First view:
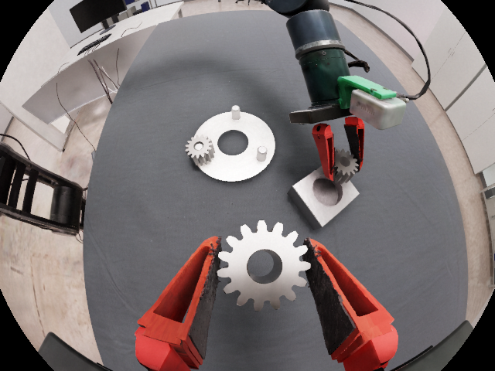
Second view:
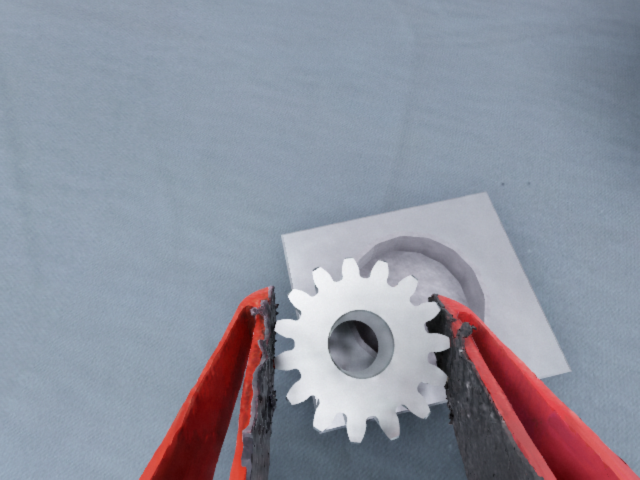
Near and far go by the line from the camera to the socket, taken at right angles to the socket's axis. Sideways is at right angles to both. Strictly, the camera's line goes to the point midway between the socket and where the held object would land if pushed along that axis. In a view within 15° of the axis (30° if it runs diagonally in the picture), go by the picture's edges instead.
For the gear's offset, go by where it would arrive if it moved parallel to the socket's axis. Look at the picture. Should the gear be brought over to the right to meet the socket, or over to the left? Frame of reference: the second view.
right
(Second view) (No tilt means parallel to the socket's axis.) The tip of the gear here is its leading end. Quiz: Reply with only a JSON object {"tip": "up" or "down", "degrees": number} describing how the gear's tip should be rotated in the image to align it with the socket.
{"tip": "down", "degrees": 6}
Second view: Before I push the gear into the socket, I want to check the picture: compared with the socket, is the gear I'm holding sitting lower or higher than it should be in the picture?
lower
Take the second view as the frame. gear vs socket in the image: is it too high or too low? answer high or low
low
